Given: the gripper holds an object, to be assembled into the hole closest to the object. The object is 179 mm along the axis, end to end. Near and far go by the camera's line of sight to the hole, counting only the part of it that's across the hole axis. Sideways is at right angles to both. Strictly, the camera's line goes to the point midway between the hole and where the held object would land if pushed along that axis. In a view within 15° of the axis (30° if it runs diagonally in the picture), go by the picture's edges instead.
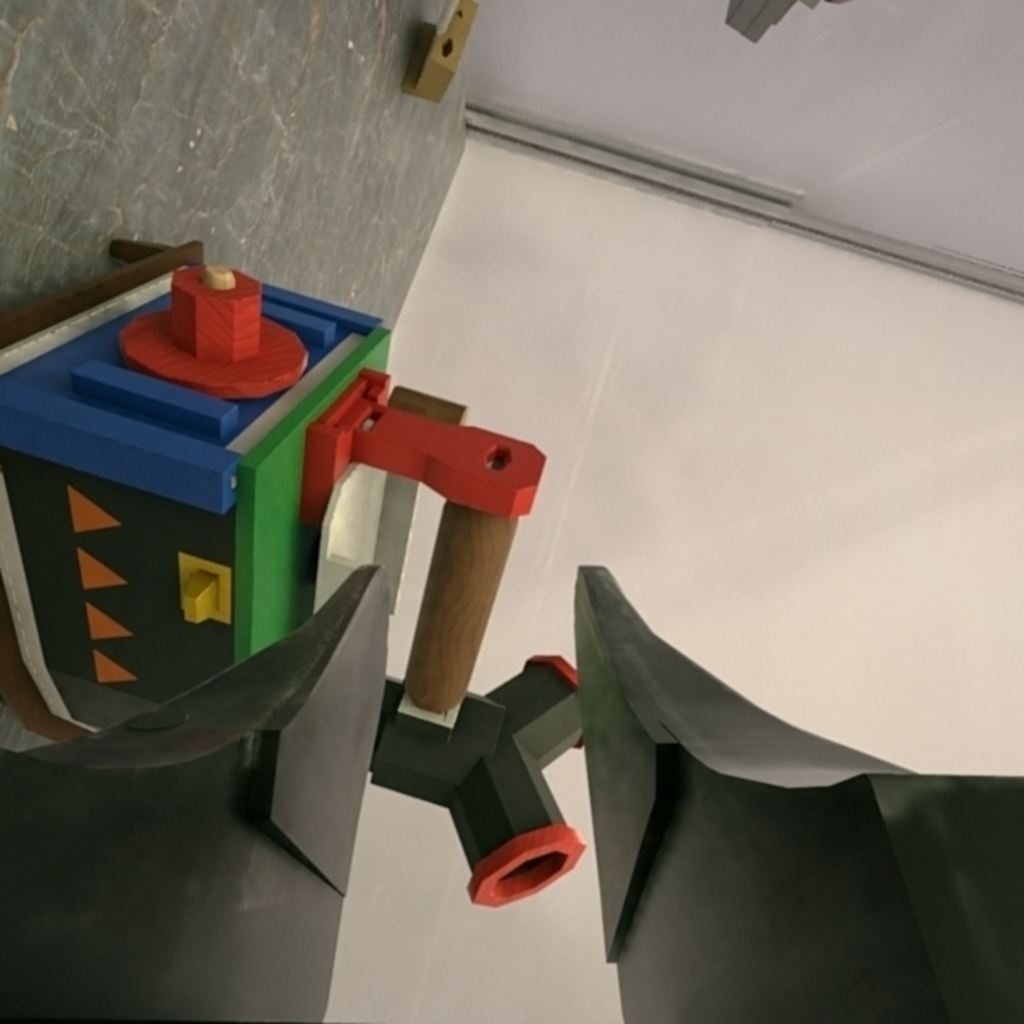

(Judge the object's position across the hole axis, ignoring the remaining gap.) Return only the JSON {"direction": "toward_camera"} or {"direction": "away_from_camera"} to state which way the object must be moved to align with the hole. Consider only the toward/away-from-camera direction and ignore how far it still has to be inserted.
{"direction": "toward_camera"}
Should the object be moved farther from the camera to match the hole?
No
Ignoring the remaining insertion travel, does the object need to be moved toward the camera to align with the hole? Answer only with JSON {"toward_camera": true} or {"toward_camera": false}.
{"toward_camera": true}
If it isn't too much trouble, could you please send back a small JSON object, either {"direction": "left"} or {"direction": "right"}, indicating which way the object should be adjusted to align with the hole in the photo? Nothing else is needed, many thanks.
{"direction": "right"}
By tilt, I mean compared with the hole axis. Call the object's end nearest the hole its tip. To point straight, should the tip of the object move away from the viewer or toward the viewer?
away
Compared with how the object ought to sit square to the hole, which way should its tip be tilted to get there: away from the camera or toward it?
Away from the camera
